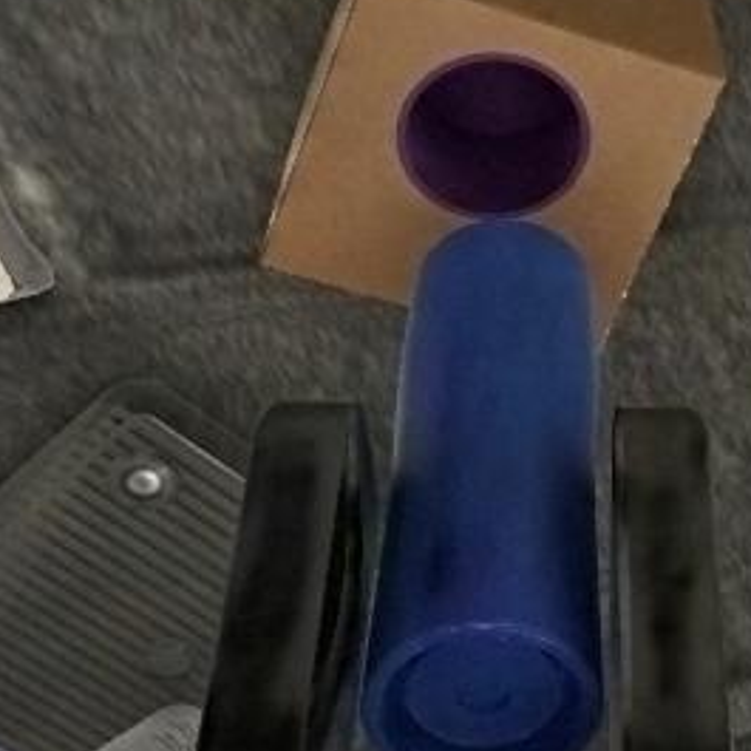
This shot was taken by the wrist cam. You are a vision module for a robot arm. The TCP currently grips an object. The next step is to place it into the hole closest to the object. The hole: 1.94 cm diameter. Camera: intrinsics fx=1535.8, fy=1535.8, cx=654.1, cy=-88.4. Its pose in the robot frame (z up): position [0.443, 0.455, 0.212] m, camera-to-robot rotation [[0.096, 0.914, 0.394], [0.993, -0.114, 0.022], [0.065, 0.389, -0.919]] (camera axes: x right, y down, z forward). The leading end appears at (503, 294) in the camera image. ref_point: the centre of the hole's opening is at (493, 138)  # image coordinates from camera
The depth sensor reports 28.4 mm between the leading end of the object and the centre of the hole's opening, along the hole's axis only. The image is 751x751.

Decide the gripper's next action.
Move the object 0.17 cm left. Then guide it straight in.
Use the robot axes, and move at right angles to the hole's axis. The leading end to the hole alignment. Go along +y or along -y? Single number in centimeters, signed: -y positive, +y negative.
0.18
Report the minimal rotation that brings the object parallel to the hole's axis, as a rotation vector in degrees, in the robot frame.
[0, 0, 0]
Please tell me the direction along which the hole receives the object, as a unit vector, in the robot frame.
[0.00, 0.00, -1.00]
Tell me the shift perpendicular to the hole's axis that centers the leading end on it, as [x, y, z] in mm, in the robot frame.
[0.3, -1.8, 0.0]
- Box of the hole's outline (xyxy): [404, 60, 581, 212]
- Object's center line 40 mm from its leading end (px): (485, 654)
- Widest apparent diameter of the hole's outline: 178 px
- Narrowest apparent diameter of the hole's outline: 152 px
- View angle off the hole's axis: 31.3 degrees
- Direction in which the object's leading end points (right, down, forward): [-0.06, -0.39, 0.92]
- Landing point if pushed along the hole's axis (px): (509, 134)
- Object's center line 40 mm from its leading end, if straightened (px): (488, 655)
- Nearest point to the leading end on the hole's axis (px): (484, 299)
